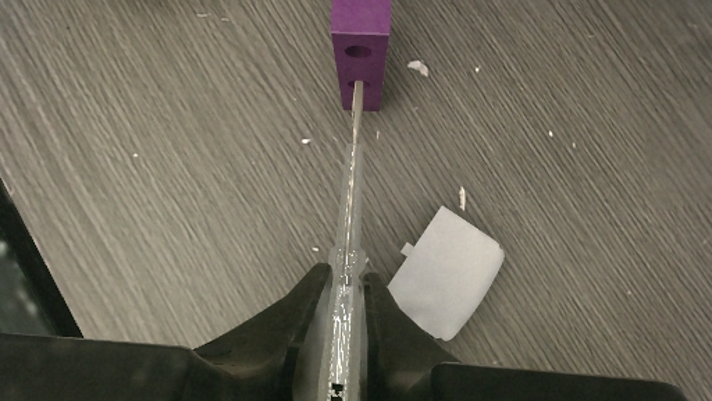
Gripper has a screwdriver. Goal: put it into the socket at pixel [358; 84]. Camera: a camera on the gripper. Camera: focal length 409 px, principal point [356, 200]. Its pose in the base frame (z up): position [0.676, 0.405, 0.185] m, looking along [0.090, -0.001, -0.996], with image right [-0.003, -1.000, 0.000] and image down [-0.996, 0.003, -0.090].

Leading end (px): [359, 81]
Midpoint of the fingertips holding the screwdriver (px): [346, 262]
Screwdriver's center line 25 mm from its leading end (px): [354, 150]
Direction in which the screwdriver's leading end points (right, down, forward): [0.07, -1.00, 0.07]
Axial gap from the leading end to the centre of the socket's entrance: 0.0027 m
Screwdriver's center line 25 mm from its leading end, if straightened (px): [356, 150]
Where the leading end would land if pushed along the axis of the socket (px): [359, 74]
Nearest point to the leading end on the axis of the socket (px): [358, 91]
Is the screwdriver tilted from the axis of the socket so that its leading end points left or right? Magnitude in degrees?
1° right
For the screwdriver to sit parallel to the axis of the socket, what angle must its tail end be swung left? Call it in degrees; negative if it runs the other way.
-1
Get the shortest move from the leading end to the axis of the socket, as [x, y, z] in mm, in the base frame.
[0.0, 0.2, -9.8]
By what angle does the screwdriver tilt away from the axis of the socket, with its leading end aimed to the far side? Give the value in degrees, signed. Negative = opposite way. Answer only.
-1
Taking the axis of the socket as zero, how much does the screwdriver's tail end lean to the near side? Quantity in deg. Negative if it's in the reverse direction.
-1
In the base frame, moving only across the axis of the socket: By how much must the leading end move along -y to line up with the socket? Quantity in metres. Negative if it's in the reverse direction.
-0.0002
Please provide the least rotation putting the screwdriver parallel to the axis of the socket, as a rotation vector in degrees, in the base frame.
[0, 1, 1]
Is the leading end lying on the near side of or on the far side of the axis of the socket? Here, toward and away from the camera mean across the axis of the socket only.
Near side
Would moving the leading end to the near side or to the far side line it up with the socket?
Far side
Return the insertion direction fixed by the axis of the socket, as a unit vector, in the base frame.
[1.00, -0.05, 0.00]
